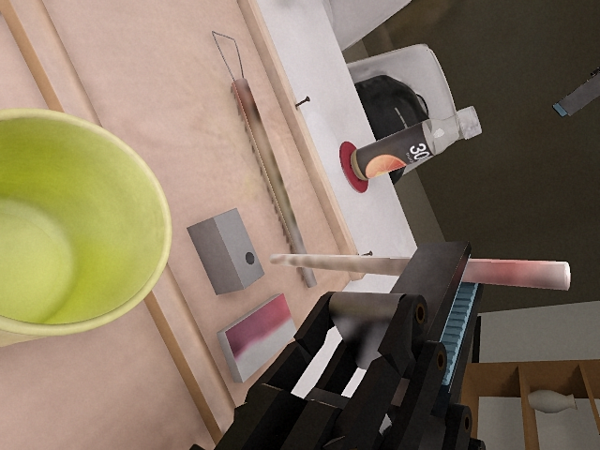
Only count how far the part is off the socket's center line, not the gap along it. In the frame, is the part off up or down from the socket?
down
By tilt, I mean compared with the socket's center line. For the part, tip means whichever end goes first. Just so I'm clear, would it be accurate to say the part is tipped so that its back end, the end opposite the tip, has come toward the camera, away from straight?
Yes
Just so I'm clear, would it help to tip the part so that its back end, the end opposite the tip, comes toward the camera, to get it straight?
No
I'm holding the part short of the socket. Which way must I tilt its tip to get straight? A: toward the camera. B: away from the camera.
A
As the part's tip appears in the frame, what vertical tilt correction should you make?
Tip tilted down
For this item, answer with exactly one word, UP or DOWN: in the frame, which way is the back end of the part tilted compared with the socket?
DOWN
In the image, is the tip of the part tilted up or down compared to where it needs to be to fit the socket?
up
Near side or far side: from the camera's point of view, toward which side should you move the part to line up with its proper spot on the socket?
Near side
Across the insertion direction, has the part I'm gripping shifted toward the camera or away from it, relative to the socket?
It has shifted away from the camera.
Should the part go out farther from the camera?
No
